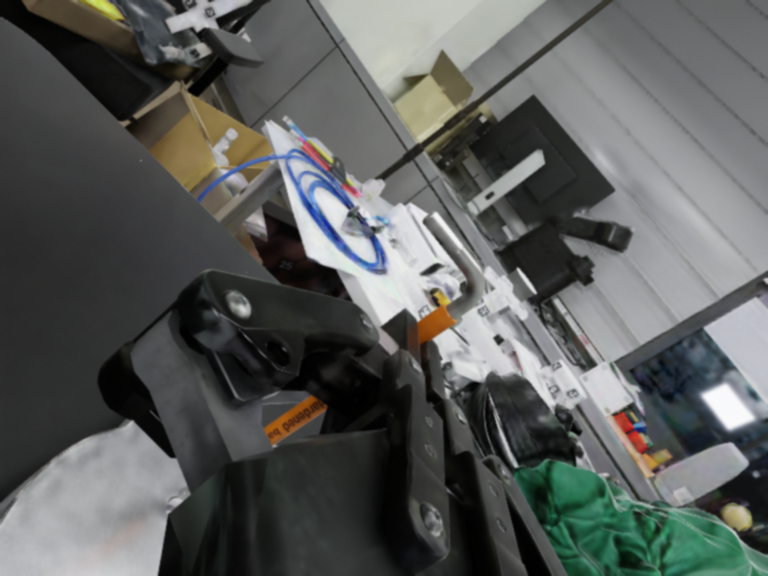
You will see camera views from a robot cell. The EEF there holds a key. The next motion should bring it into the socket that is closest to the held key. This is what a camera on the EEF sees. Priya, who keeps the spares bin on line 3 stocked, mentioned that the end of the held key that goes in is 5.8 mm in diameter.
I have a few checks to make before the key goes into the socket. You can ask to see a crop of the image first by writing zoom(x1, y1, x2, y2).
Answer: zoom(130, 450, 230, 550)
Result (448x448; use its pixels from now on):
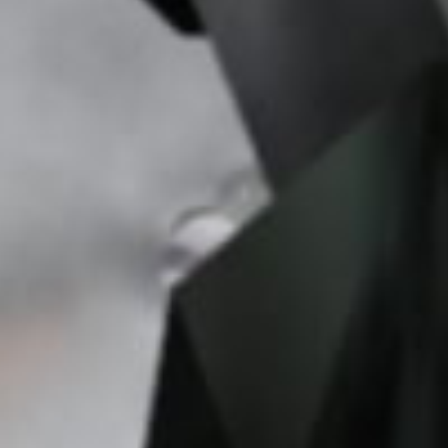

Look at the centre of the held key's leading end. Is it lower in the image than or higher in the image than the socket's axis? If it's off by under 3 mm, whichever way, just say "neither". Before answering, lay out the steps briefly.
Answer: Leading end at (233, 203), socket at (221, 273)
Gap along the axis ≈ 5.4 mm
Pushed straight in, it lands at (195, 230)
Its miss has a component of 50.2 px toward the top of the picture
Scale that way ≈ 10.66 px/mm
Offset = 50.2 / 10.66 = 4.7 mm
So: Higher

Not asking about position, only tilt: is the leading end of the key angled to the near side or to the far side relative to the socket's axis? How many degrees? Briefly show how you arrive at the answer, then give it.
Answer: If it were straight, the key would be seen about 45° from end-on
It's seen about 43° from end-on
Its rear end leans 45 - 43 = 2° to the near side, so its leading end points to the far side
So: 2 degrees to the far side

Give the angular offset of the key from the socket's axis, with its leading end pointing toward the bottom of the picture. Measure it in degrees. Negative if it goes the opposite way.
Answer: 0
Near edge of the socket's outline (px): (177, 304)
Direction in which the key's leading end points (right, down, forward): [-0.76, 0.56, 0.32]
